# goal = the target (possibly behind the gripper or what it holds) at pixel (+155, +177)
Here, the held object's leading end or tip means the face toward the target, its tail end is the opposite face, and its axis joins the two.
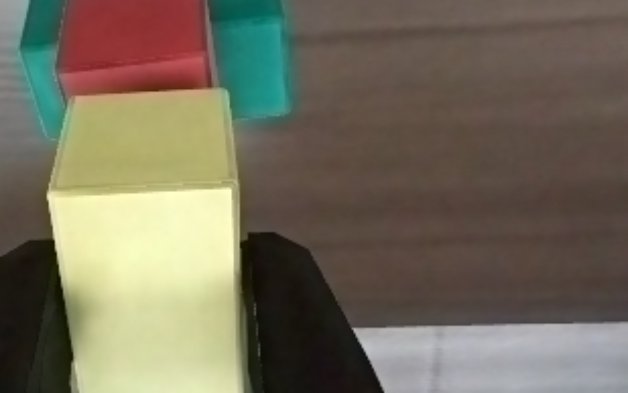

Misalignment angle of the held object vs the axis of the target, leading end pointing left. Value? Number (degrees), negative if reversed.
0
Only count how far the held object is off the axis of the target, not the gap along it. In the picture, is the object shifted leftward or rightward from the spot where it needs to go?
It's shifted rightward.
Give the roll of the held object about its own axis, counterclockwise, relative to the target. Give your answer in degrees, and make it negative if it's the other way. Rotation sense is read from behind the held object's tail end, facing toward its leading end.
-5
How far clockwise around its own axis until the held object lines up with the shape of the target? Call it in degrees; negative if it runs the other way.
-5
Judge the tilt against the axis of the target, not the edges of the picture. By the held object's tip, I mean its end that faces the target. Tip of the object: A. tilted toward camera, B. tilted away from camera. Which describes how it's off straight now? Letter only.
B
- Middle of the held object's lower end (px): (158, 227)
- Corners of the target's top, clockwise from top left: (50, 70), (209, 51), (240, 263), (113, 276)
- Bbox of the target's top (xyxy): [50, 51, 240, 276]
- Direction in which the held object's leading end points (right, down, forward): [-0.01, -0.50, 0.87]
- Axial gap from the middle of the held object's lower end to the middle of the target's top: 13.5 mm
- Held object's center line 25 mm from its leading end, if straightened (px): (157, 340)
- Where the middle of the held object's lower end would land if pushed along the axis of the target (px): (158, 177)
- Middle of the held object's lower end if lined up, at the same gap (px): (154, 227)
